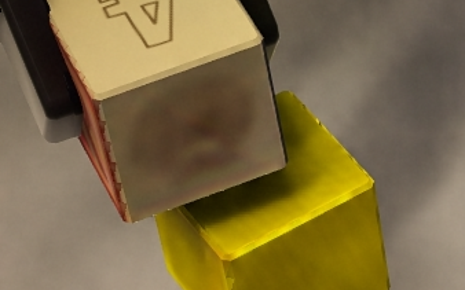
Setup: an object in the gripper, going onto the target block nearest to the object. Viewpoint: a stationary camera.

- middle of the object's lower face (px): (179,146)
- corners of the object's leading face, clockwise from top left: (70,125), (229,68), (291,168), (126,229)
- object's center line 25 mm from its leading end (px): (153,34)
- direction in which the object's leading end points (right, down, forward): [0.09, 0.71, 0.70]
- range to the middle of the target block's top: 51.7 cm
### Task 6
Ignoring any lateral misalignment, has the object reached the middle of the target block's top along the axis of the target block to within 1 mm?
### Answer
no
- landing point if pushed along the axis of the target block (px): (184,170)
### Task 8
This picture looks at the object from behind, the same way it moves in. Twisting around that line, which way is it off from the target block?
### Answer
Clockwise.
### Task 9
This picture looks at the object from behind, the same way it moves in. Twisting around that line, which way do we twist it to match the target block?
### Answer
Counterclockwise.
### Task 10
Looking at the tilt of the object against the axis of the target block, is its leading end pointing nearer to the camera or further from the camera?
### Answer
nearer
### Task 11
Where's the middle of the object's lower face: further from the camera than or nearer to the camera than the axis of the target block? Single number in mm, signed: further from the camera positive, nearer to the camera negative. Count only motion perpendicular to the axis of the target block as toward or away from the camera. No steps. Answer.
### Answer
3.6
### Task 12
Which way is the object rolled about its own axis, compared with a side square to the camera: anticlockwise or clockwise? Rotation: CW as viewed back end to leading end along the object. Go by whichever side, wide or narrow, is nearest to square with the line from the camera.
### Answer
anticlockwise
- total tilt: 2°
